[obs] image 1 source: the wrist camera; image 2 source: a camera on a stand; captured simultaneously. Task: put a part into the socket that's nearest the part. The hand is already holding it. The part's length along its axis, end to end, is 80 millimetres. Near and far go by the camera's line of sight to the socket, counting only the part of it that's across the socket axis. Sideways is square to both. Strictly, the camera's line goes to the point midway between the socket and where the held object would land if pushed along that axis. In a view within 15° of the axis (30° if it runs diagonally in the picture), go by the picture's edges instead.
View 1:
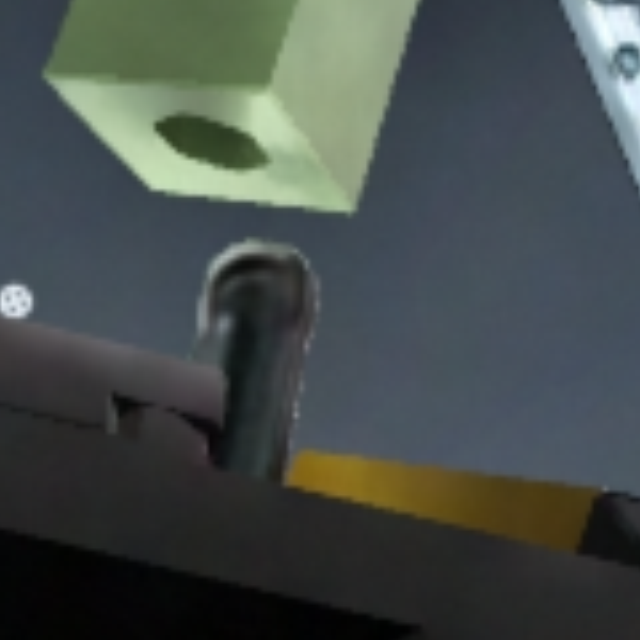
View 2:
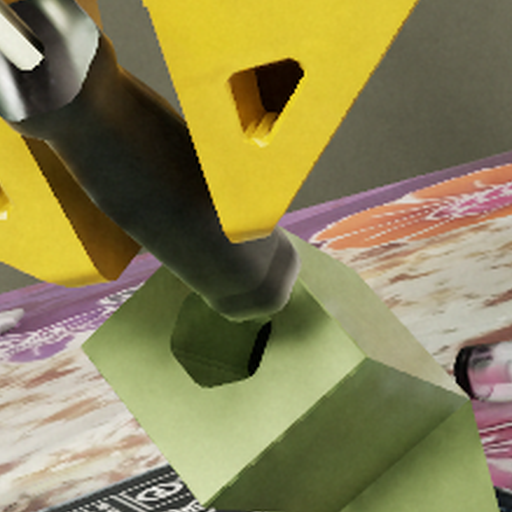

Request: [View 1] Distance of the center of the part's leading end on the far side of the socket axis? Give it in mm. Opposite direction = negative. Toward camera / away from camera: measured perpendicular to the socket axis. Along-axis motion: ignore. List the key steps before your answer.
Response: View 1: leading end at (269, 255), socket at (212, 143)
View 2: leading end at (255, 278), socket at (219, 334)
Let g be the gap along the axis, d the offset away from view 1's camera, and s the offset to the right in view 1
s ≈ 8.2 mm
In view 1 it looks 7.8 mm out along the axis: 0.92 g + 0.38 d - 0.01 s = 7.8
In view 2 it looks -6.2 mm across the axis (down is positive): 0.86 d - 0.51 s = -6.2
Solving: g = 9.5 mm, d = -2.3 mm
Final answer: -2.3

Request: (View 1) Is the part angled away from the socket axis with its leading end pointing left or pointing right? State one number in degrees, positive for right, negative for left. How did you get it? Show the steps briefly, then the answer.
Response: Leading end at (269, 255)
10 mm back along its center line: (248, 357)
If it were straight, that would be at (236, 357)
The difference has a component of 11.1 px right
At about 11.54 px/mm, that's 11.1 / 11.54 = 1.0 mm
Its tail end leans asin(1.0 / 10) = 6° that way, so its leading end points left
Final answer: -6

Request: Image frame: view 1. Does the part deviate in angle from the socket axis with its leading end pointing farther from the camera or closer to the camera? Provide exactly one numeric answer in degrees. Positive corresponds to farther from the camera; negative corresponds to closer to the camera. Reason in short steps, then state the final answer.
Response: Leading end at (269, 255)
10 mm back along its center line: (248, 357)
If it were straight, that would be at (236, 357)
The difference has a component of 2.9 px closer to the camera
At about 2.79 px/mm, that's 2.9 / 2.79 = 1.0 mm
Its tail end leans asin(1.0 / 10) = 6° that way, so its leading end points farther from the camera
Final answer: 6
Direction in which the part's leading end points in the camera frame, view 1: [0.21, -0.89, 0.40]
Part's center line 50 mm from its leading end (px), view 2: (38, 56)
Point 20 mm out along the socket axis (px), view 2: (137, 306)
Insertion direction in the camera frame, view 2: [0.47, 0.09, 0.88]
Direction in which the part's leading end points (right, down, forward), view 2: [0.40, 0.21, 0.89]
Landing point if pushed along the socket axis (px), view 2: (289, 293)
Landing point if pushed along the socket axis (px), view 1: (299, 161)
